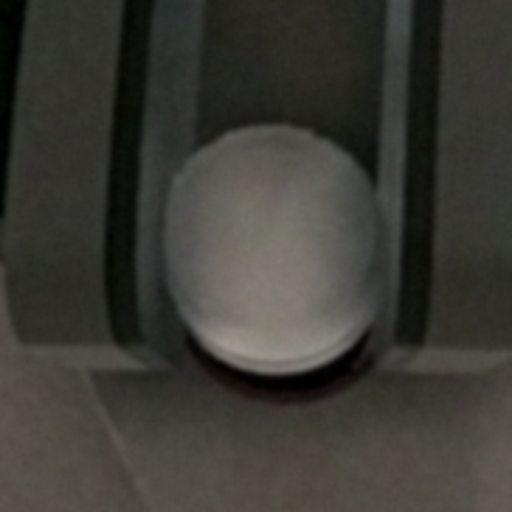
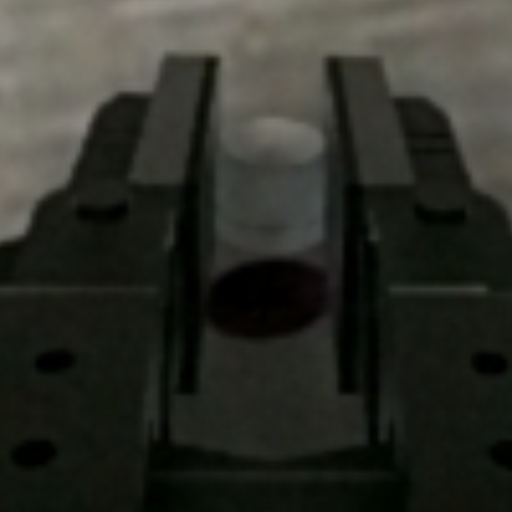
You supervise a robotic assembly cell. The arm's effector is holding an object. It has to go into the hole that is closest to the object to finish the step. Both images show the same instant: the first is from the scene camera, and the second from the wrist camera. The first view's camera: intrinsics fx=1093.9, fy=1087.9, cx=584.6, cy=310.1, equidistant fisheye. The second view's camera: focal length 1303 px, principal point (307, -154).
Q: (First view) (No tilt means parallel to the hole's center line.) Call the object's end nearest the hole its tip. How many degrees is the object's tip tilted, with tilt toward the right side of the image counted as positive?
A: 7°
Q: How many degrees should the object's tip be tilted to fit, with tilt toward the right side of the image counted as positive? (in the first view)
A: -7°
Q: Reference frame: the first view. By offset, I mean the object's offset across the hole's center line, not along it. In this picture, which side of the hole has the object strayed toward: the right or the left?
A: It has strayed toward the left.
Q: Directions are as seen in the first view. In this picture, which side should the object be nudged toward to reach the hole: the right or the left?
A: It should be nudged toward the right.
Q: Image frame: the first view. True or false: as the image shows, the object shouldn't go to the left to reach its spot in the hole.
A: True
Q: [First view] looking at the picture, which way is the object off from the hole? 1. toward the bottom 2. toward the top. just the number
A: 1
